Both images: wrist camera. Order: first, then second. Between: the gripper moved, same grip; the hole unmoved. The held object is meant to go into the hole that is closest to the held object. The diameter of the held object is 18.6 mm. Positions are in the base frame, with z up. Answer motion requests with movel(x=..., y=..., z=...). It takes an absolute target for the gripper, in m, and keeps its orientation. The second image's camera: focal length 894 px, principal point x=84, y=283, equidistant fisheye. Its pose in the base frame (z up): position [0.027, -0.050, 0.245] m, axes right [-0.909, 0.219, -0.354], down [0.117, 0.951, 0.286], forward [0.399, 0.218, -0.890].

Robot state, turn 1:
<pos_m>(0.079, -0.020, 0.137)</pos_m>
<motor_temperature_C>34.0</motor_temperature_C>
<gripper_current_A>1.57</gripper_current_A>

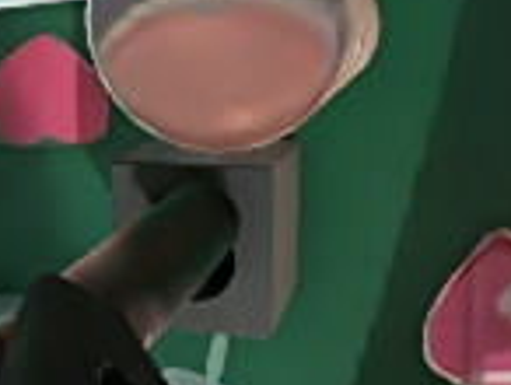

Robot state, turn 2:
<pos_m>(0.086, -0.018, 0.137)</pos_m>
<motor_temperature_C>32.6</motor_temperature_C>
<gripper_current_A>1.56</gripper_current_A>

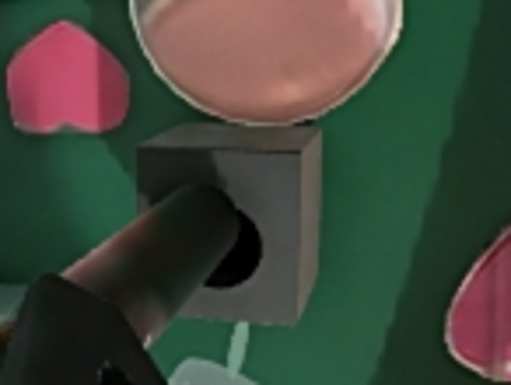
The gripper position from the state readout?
(0.086, -0.018, 0.137)

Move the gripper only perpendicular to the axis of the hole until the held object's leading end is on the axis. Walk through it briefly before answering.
Now at (0.086, -0.018, 0.137)
Move by (-0.002, 0.007, 0.000)
x: 0.086 - 0.002 = 0.084
y: -0.018 + 0.007 = -0.011
z: 0.137 + 0.000 = 0.137
Answer: movel(x=0.084, y=-0.011, z=0.137)
